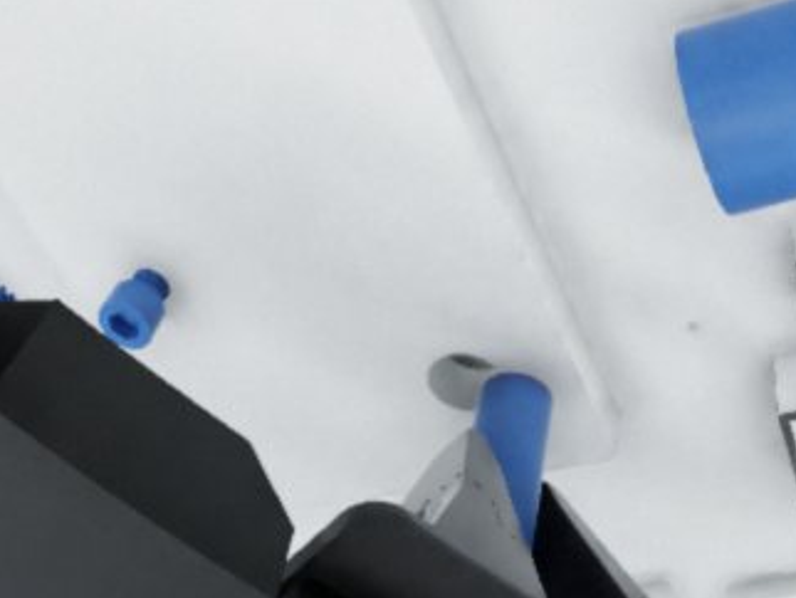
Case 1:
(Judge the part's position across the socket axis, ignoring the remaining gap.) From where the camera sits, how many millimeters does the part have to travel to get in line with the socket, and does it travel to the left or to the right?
11 mm, to the left

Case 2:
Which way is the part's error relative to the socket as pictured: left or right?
Right
